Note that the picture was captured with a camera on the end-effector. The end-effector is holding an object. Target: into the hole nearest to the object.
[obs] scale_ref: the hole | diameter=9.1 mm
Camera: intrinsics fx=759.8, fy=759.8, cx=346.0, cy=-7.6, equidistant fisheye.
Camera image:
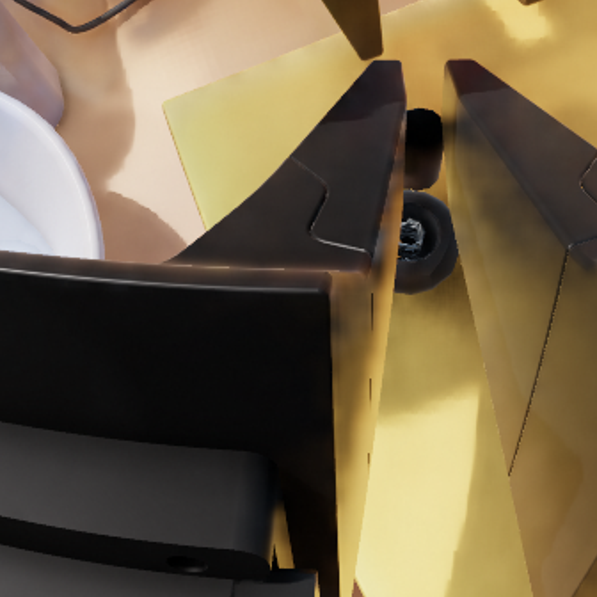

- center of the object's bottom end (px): (415, 171)
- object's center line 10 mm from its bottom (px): (419, 137)
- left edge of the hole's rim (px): (381, 227)
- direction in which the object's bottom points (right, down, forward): [0.01, 0.70, 0.71]
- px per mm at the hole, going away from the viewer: 6.0
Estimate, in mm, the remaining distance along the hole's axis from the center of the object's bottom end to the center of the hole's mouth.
Unclear from nearly end-on: roughly 0 to 8 mm. A side view would help.
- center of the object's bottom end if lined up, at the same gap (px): (411, 227)
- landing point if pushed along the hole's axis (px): (414, 177)
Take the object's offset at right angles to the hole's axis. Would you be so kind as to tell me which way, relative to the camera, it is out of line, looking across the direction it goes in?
Away from the camera
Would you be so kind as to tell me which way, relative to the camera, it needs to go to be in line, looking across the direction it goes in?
Toward the camera
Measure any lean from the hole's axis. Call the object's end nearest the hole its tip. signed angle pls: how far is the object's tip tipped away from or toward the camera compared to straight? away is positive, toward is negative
-13°
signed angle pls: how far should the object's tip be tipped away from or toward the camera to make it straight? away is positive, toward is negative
+13°
